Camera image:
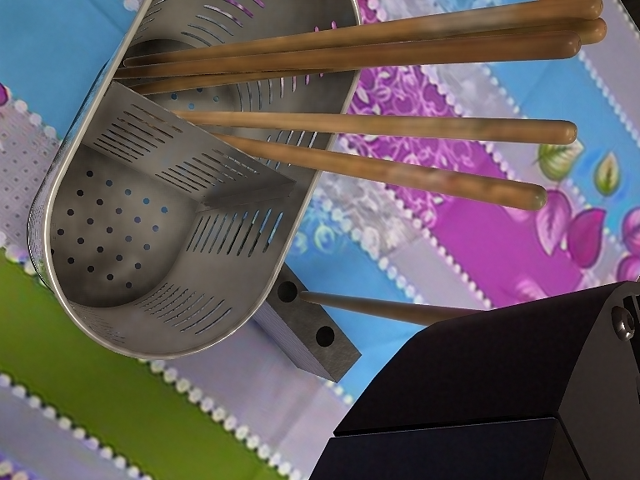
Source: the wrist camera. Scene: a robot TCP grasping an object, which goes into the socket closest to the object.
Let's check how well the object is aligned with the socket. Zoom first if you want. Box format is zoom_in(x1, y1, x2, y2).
zoom_in(250, 230, 350, 330)
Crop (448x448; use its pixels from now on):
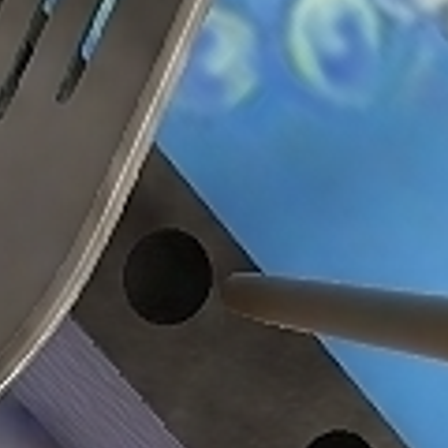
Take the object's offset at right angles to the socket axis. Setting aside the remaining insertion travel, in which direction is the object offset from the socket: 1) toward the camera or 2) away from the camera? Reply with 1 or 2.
2
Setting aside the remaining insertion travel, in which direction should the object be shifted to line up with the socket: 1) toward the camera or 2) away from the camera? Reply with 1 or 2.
1
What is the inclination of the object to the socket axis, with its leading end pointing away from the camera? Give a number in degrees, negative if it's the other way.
+9
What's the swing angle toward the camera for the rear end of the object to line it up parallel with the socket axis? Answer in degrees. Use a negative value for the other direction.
-9
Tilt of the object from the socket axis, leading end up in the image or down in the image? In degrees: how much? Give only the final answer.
0 degrees
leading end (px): (233, 292)
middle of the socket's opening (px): (167, 277)
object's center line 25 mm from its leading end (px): (303, 303)
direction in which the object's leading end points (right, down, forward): [-0.31, 0.04, 0.95]
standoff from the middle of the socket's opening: 2.5 mm
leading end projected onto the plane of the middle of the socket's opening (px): (223, 290)
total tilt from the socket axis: 9 degrees
